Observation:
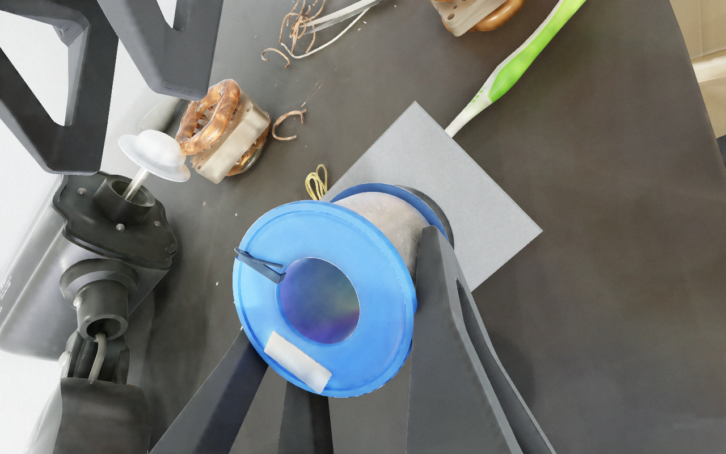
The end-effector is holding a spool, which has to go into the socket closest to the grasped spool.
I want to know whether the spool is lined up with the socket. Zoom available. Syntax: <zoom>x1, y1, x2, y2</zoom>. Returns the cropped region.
<zoom>280, 160, 550, 430</zoom>
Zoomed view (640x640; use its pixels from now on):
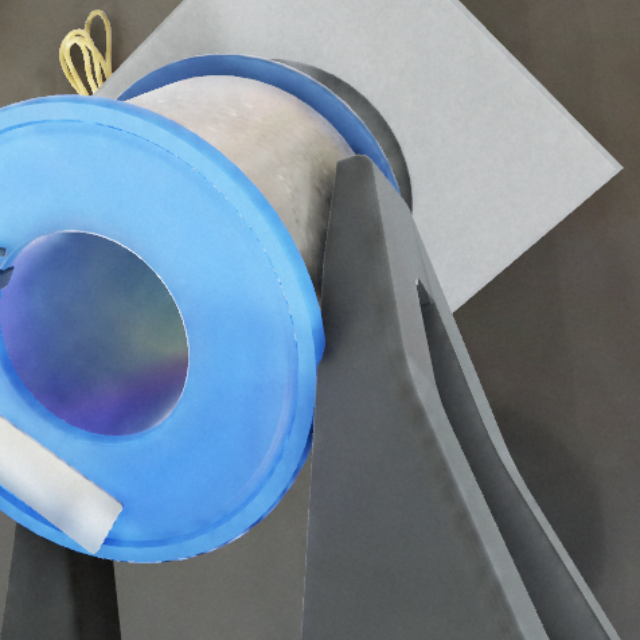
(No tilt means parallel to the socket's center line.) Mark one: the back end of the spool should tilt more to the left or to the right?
right
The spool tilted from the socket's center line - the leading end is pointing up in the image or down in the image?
up
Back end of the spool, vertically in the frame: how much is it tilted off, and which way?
7°, down
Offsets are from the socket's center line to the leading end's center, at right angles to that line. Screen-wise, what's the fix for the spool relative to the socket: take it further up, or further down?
Take it further down on the screen.
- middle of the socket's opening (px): (266, 202)
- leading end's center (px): (234, 226)
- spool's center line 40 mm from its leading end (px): (90, 335)
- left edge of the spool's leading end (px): (81, 212)
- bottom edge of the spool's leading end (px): (241, 387)
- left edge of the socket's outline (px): (130, 197)
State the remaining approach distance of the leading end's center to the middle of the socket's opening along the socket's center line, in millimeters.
Hard to tell when looking along the axis: probably 23 to 42 mm. A look from the side would help.
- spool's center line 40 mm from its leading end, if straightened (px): (145, 292)
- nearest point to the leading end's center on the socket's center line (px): (214, 241)
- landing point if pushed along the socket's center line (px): (282, 189)
